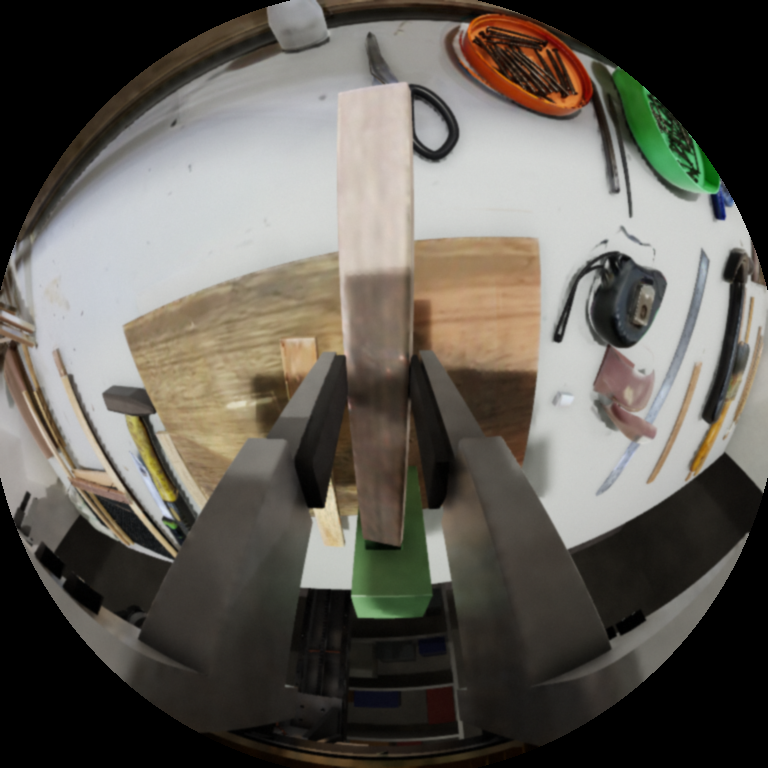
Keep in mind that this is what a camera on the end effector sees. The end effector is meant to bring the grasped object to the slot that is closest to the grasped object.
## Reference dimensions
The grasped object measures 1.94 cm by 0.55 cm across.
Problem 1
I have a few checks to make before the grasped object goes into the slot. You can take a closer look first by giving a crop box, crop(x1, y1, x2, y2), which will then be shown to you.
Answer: crop(310, 450, 440, 580)
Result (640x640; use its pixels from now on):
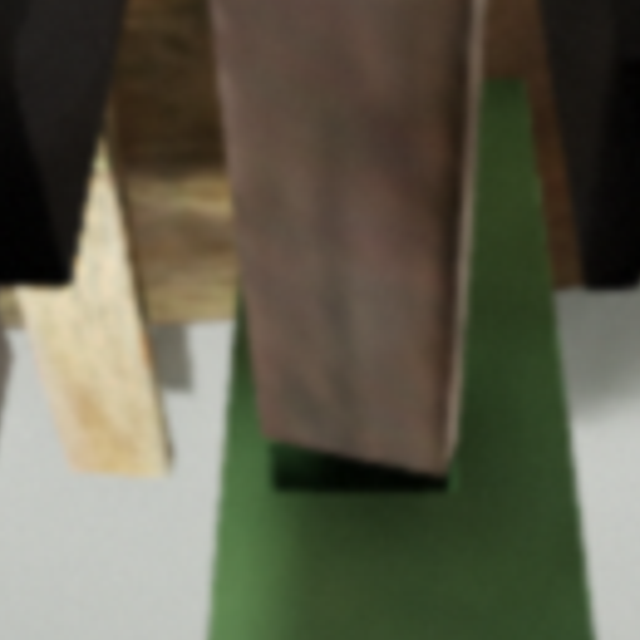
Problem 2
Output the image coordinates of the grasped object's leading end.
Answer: (358, 438)
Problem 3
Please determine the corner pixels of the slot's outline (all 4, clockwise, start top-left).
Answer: (269, 442), (454, 443), (456, 491), (266, 490)
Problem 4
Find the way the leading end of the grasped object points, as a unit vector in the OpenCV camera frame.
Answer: [0.01, 0.90, 0.45]
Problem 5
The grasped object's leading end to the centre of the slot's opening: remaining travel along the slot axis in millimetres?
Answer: 9 mm
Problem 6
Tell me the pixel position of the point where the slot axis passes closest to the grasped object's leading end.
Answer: (361, 424)
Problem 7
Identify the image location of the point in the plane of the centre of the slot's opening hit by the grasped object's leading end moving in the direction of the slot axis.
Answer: (358, 480)
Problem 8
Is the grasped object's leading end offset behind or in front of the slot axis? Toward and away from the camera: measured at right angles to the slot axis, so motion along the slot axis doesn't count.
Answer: In front
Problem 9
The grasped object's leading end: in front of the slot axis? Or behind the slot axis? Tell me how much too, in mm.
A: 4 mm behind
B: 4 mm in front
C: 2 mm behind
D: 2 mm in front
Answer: D
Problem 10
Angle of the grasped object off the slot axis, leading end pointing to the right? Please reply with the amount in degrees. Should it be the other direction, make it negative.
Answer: 1
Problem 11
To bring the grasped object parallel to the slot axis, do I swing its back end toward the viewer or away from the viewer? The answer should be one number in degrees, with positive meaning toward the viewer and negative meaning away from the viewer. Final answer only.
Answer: 0
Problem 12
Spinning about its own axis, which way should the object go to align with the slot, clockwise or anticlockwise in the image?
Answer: It should go anticlockwise.
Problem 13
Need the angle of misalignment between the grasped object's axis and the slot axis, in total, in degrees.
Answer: 1
